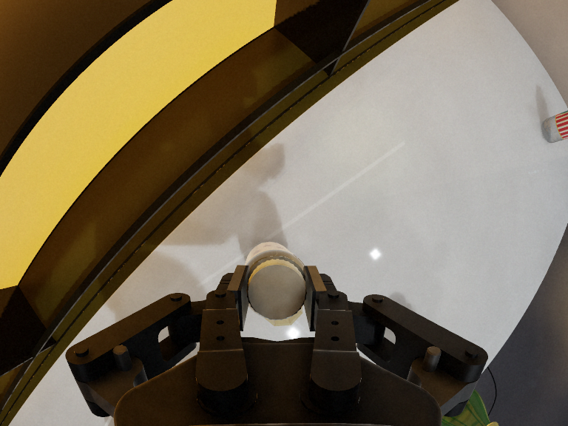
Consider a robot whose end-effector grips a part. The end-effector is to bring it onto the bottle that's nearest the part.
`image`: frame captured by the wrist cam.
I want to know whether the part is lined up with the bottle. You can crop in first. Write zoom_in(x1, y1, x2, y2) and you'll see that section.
zoom_in(180, 200, 350, 370)
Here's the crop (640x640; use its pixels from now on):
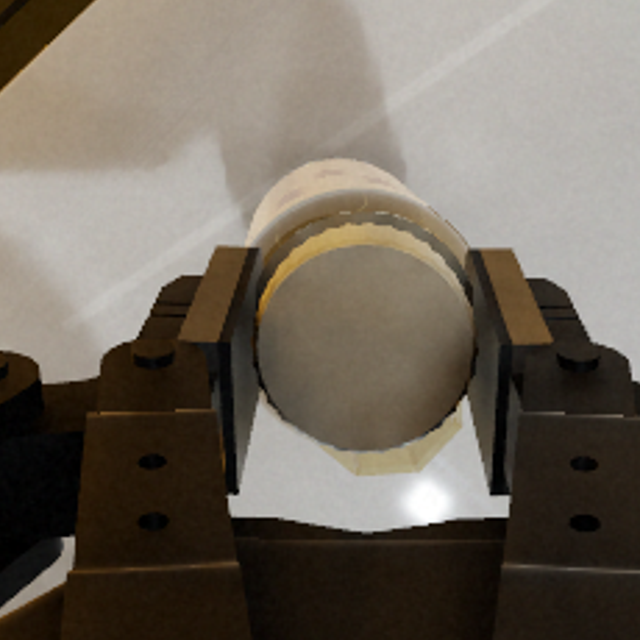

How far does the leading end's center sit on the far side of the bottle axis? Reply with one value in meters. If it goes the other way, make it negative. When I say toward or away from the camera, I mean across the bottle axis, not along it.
-0.016
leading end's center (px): (364, 322)
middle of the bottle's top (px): (384, 402)
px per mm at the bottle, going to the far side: 6.0
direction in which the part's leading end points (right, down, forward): [-0.03, 0.04, 1.00]
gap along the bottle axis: 0.009 m
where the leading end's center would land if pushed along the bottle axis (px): (359, 309)
